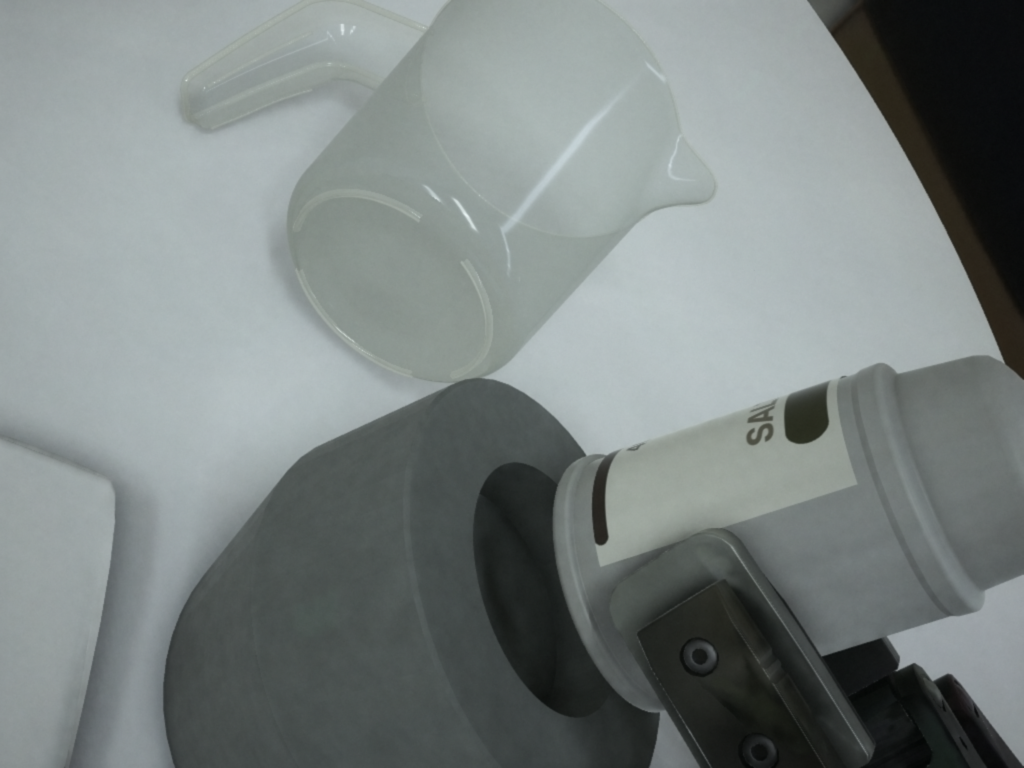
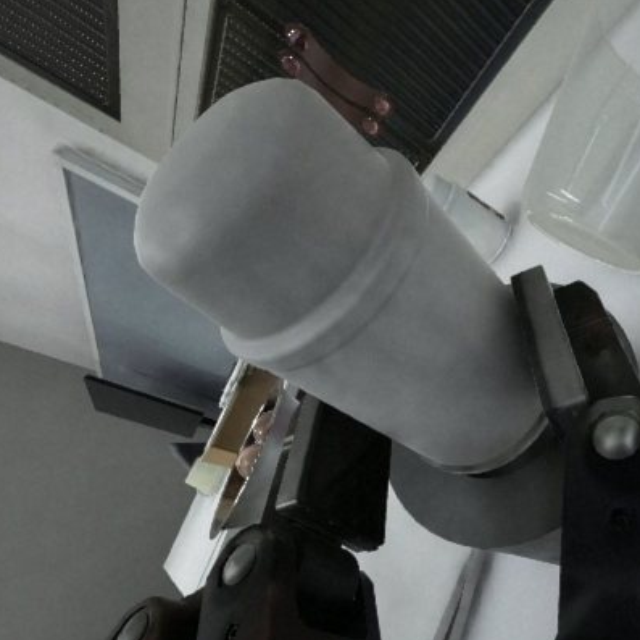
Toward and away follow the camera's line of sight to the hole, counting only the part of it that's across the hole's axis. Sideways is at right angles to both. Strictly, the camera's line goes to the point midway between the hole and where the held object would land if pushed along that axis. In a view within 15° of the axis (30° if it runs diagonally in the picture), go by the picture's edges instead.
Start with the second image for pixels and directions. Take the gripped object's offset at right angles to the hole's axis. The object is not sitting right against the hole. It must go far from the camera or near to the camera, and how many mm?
Far from the camera, by 3.6 mm.
